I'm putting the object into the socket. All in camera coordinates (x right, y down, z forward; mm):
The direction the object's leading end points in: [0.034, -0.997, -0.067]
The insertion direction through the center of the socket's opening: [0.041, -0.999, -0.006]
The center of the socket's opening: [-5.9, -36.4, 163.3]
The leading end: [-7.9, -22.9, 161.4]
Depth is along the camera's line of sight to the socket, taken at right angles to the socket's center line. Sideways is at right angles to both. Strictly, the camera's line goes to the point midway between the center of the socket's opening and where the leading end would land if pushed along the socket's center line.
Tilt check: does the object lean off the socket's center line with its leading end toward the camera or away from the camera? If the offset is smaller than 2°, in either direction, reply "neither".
toward

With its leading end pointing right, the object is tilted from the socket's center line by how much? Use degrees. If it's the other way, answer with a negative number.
-1

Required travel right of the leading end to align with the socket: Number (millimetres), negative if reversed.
2

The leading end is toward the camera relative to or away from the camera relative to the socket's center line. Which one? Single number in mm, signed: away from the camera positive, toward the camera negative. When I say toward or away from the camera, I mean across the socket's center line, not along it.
-2
